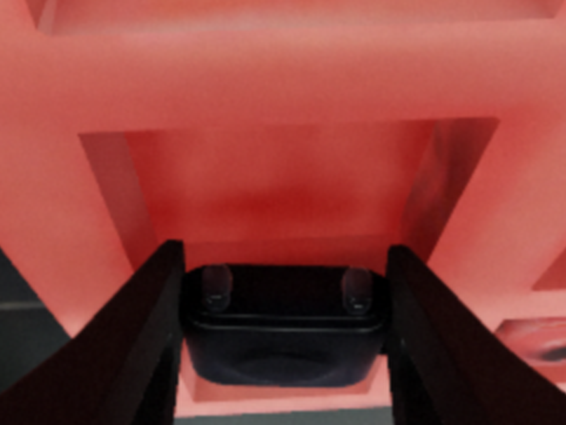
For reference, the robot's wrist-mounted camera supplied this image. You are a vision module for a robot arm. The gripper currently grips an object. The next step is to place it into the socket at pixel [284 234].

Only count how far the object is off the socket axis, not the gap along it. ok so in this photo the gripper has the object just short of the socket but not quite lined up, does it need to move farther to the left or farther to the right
farther to the right
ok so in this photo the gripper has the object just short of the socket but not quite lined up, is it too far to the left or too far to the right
too far to the left
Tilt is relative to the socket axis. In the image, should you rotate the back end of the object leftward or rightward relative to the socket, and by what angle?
Rightward, 4°
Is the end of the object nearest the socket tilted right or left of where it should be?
right
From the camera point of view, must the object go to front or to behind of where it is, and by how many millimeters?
To front, 27.9 mm
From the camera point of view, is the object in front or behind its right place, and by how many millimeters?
Behind, 27.9 mm
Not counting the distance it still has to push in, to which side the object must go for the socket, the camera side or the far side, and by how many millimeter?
To the camera side, 27.9 mm.
